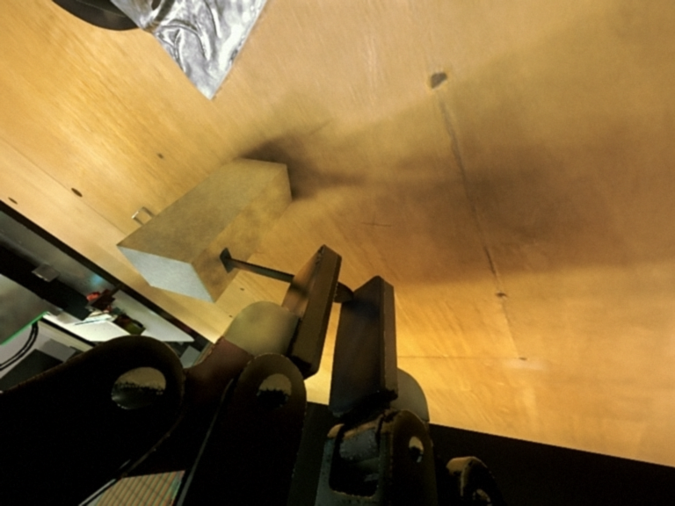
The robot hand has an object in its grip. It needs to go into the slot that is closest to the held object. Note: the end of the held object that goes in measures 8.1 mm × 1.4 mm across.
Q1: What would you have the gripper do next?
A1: Tilt the object's tail end 2.2 degrees toward the top of the picture and 4.4 degrees further from the camera, pivoting on its leading end. Turn it 15.0 degrees clockwise, as seen from its tail end. Move the object 2 mm further from the camera. Then push it straight in.
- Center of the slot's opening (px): (227, 261)
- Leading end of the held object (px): (228, 261)
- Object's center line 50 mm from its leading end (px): (340, 293)
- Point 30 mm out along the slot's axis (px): (292, 276)
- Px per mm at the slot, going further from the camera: 1.5
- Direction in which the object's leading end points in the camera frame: [-0.93, -0.22, 0.28]
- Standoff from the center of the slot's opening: 2 mm
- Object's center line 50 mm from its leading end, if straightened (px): (343, 288)
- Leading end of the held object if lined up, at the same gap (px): (231, 262)
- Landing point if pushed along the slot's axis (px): (223, 260)
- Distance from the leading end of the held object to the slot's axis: 2 mm
